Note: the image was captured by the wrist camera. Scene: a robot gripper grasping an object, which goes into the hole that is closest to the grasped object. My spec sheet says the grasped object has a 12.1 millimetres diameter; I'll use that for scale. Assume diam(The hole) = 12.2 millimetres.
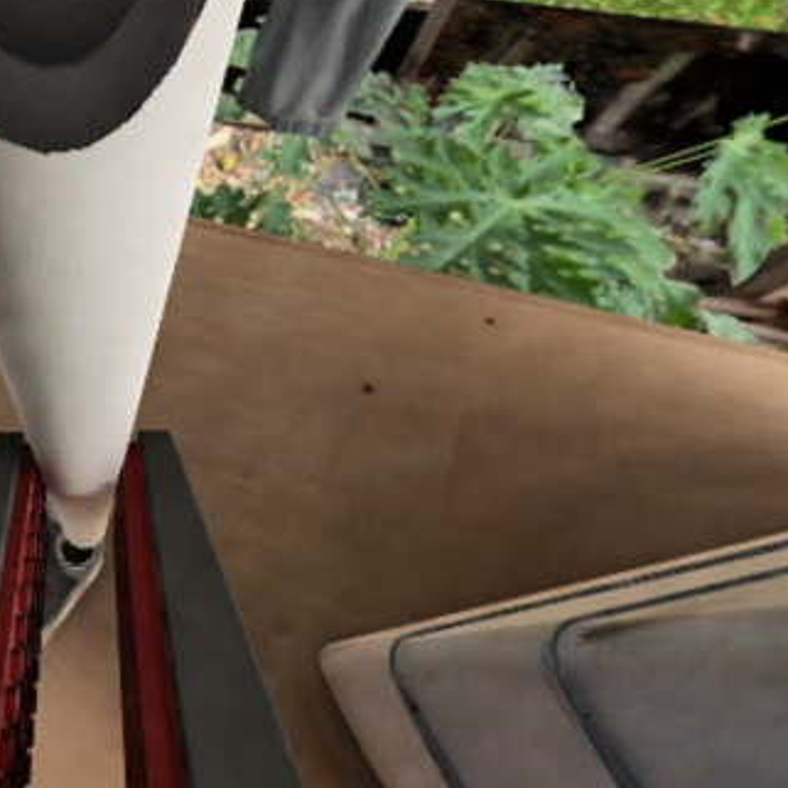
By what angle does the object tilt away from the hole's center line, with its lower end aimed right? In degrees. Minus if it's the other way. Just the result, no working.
-1
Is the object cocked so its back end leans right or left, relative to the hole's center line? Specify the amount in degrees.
Right, 1°
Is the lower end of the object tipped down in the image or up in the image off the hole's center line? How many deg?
Up, 7°
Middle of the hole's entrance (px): (76, 546)
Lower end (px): (84, 527)
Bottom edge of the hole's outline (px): (76, 563)
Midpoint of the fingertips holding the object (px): (80, 504)
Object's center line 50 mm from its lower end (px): (82, 492)
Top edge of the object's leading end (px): (83, 507)
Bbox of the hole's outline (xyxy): [59, 529, 93, 563]
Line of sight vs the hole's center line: 12°
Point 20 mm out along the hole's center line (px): (73, 533)
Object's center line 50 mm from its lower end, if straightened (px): (76, 464)
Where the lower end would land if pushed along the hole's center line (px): (87, 551)
